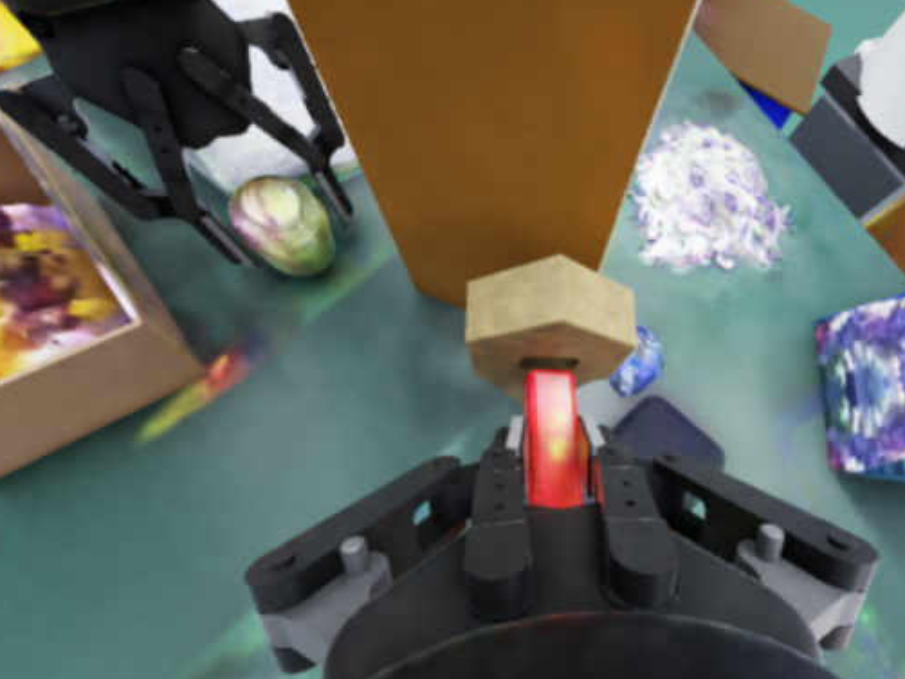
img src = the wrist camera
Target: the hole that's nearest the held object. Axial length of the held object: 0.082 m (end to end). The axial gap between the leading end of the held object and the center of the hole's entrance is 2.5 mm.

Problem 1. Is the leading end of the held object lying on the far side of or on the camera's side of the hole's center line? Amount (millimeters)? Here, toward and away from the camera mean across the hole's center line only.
Hard to tell from this view: somewhere between 3 mm to the far side and 14 mm to the far side. A closer look or another angle would help.
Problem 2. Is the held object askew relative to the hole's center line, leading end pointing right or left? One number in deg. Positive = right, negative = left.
-1
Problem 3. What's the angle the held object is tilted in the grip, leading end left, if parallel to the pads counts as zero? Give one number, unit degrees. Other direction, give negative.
1
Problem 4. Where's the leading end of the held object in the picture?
(549, 371)
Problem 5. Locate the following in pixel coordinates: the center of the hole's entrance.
(548, 363)
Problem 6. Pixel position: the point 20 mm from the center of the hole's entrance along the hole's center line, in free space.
(549, 402)
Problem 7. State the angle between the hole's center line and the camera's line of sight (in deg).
69°
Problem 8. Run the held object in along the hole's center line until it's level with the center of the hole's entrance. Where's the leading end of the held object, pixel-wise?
(549, 366)
